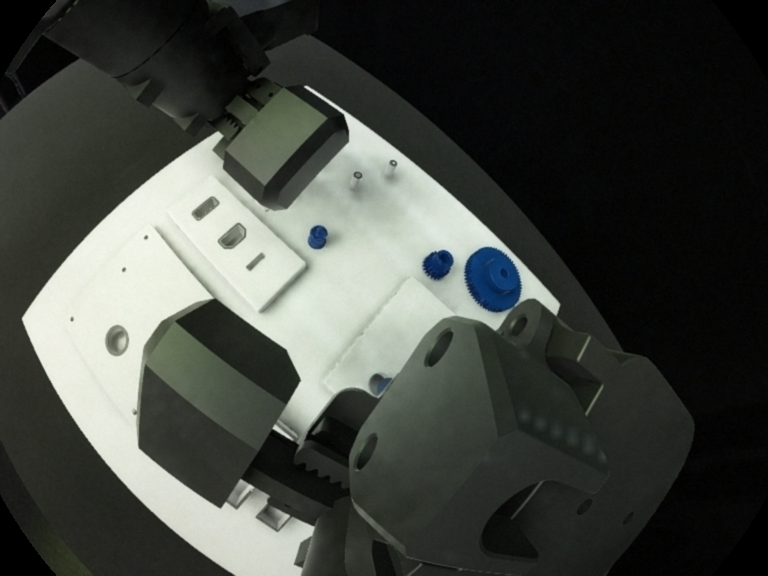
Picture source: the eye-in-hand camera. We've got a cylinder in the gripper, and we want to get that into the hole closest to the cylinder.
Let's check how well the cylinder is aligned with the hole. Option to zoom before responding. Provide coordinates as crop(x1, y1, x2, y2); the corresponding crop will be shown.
crop(330, 350, 430, 450)
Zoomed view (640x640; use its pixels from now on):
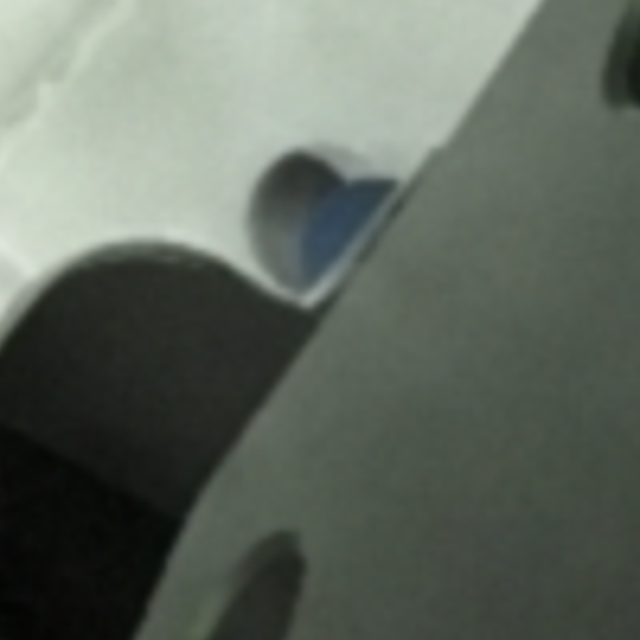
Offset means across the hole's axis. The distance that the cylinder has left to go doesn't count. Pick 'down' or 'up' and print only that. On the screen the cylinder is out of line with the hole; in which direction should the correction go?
up
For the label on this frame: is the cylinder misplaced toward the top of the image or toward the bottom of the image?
Bottom
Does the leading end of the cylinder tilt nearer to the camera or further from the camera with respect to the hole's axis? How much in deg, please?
Hard to tell from this view: somewhere between 15 deg nearer and 19 deg further. A closer look or another angle would help.
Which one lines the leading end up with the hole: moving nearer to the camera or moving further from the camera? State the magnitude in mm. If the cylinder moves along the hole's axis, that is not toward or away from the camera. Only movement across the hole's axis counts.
nearer, 3.5 mm
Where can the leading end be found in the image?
(373, 252)
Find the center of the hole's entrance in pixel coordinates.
(324, 222)
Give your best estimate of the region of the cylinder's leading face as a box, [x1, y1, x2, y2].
[298, 176, 447, 327]
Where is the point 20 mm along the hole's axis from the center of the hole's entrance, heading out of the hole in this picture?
(386, 220)
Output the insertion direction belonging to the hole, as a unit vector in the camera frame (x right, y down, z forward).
[-0.31, 0.31, 0.90]
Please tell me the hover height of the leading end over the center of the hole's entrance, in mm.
5.8 mm
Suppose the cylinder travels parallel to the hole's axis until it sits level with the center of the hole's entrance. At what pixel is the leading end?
(356, 251)
